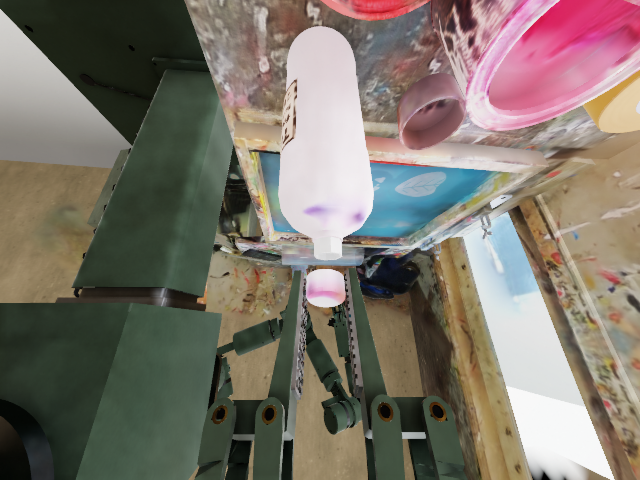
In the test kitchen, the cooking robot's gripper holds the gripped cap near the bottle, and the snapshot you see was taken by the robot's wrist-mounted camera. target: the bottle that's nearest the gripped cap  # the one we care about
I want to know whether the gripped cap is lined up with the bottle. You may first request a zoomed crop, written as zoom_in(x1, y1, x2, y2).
zoom_in(270, 220, 370, 320)
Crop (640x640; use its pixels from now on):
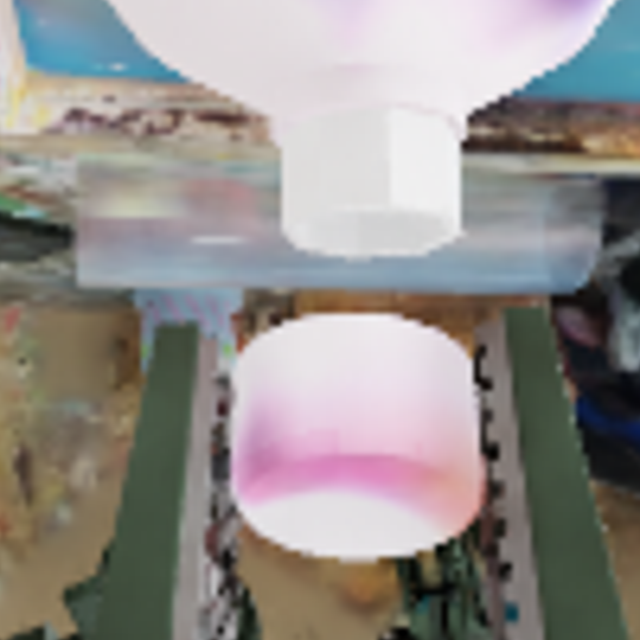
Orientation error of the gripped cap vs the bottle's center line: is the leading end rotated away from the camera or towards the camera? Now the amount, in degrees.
21° away
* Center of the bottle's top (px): (372, 232)
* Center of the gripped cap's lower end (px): (354, 380)
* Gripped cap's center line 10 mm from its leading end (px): (356, 459)
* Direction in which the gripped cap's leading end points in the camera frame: [0.00, -0.73, 0.69]
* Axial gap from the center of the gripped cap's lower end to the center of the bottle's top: 19.3 mm
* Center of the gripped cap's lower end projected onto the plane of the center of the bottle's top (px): (351, 219)
